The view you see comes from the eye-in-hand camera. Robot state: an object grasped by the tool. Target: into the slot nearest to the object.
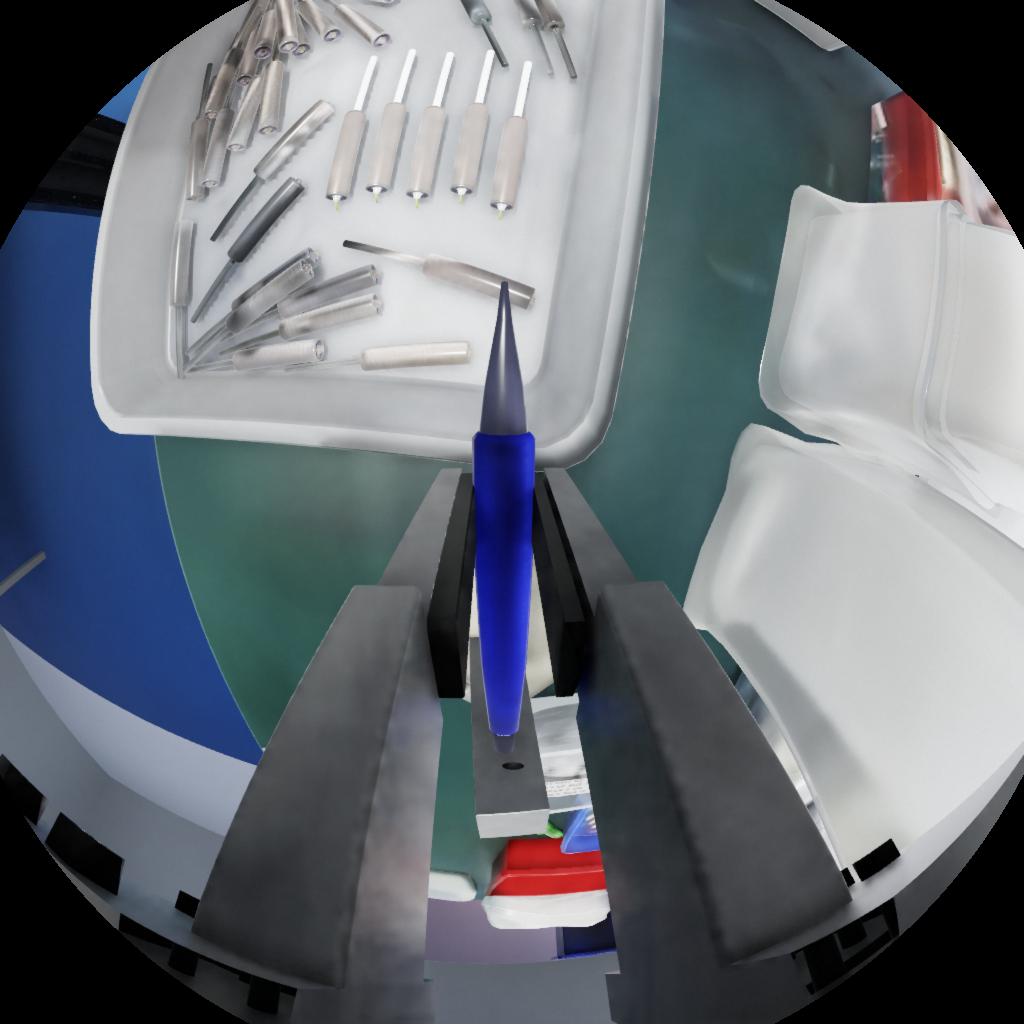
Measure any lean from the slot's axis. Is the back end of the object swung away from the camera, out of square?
No
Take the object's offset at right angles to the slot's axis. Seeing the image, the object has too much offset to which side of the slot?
The left
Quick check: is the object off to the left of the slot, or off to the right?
It's off to the left.
